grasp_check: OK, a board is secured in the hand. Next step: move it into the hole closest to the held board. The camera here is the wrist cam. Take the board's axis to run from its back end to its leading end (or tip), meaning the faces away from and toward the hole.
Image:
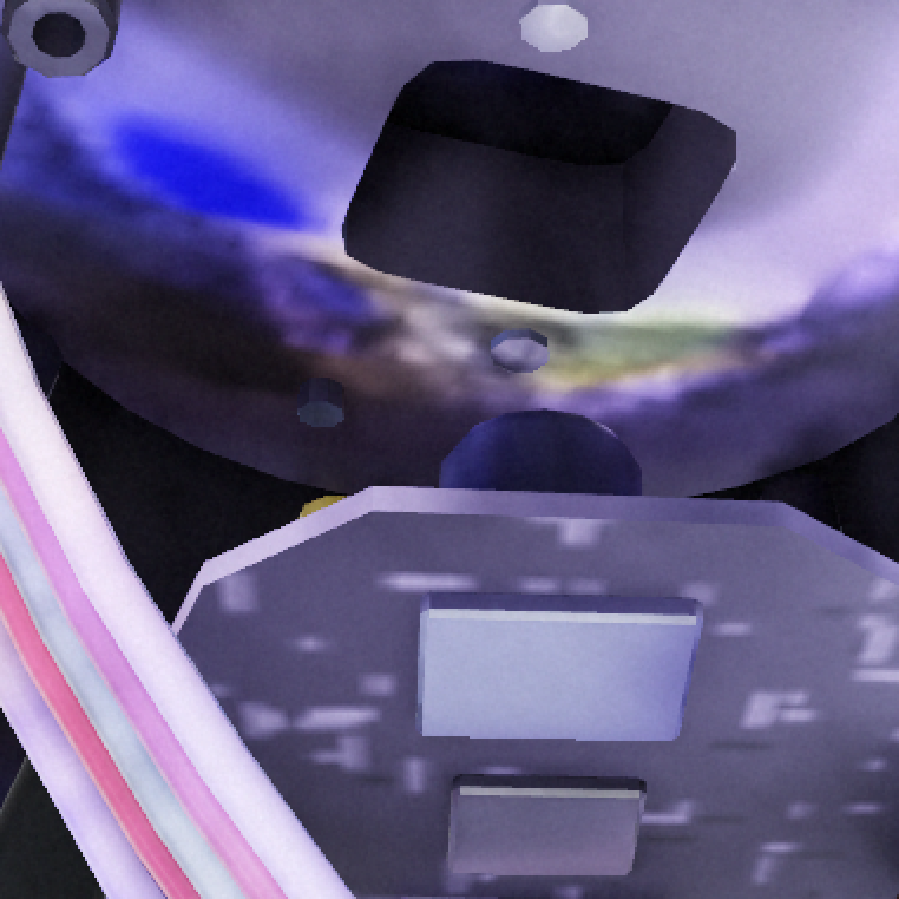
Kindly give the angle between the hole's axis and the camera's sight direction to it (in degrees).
50
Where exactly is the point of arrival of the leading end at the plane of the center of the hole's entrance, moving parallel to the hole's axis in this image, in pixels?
(538, 244)
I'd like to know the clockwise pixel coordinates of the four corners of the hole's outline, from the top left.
(418, 43), (762, 122), (637, 325), (322, 262)
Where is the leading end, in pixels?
(540, 457)
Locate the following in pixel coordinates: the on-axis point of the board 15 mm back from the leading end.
(540, 679)
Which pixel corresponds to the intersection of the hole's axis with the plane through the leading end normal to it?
(536, 410)
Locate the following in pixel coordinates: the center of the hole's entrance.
(535, 194)
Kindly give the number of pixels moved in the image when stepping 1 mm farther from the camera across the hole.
10.5
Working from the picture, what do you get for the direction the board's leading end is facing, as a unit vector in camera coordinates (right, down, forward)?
[-0.02, -0.84, 0.55]
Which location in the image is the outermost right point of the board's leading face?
(641, 457)
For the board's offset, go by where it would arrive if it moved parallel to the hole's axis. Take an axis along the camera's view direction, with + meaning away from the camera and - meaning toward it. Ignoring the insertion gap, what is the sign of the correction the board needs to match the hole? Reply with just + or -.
-
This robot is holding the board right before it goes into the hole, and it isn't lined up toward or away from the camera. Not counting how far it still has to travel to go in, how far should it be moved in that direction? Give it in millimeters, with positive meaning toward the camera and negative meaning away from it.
+4.9 mm
